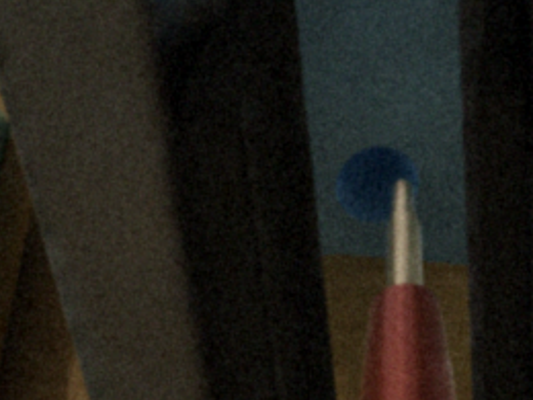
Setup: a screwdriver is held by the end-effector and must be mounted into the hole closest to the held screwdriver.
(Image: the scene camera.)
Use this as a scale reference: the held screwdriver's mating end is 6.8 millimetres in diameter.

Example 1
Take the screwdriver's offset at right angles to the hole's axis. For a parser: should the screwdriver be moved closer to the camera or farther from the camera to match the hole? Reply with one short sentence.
It should be moved farther from the camera.
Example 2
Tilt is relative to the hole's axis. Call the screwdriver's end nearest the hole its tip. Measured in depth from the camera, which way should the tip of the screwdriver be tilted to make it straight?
Away from the camera
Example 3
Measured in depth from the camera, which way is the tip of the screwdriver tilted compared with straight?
Toward the camera
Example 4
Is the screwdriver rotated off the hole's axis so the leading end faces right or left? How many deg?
7 degrees right
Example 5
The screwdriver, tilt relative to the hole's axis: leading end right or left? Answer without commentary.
right
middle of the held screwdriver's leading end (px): [402, 176]
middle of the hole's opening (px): [377, 185]
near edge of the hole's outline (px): [369, 147]
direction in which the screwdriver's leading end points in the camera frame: [0.06, -0.80, 0.60]
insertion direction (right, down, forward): [-0.02, -0.68, 0.73]
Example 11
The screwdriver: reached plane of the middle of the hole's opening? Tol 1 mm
no
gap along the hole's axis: 5.2 mm
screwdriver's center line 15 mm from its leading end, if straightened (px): [419, 253]
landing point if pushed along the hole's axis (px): [396, 152]
